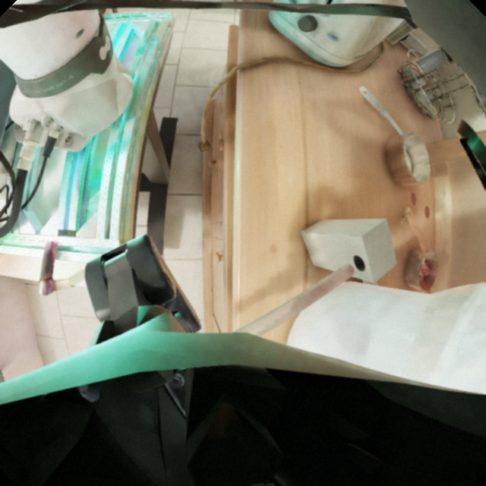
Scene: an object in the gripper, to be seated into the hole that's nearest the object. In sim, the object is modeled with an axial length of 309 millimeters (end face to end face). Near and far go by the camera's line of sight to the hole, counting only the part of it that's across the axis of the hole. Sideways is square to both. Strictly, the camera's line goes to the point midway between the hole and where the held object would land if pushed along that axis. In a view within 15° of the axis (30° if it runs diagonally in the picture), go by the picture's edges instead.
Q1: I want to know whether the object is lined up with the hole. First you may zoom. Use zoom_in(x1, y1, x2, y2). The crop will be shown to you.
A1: zoom_in(290, 230, 390, 330)
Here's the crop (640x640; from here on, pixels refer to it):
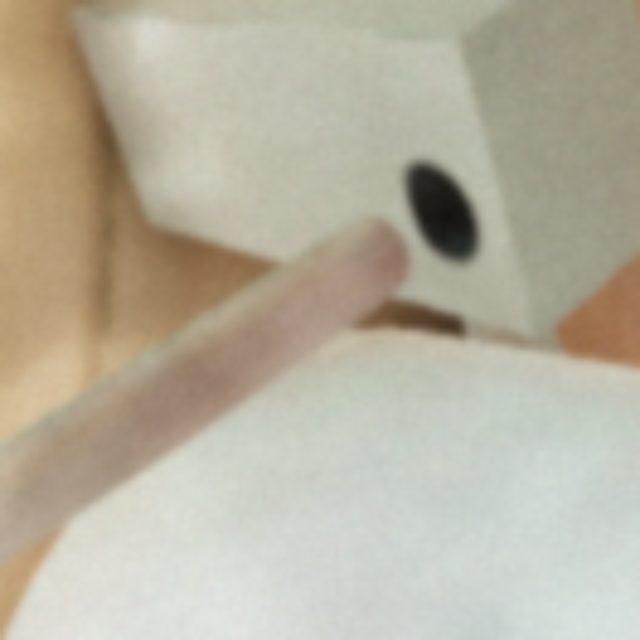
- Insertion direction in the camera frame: [0.87, -0.44, 0.20]
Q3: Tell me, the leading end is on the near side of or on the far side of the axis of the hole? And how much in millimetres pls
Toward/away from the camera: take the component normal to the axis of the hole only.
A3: 0 mm
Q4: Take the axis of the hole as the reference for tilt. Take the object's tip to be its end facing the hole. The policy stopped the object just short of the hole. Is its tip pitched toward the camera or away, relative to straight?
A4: Its tip is pitched away from the camera.
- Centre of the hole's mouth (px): [440, 212]
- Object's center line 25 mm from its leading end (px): [258, 338]
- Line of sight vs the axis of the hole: 56°
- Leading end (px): [389, 244]
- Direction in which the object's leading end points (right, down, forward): [0.87, -0.42, 0.27]
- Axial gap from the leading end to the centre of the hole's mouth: 10 mm
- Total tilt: 5°
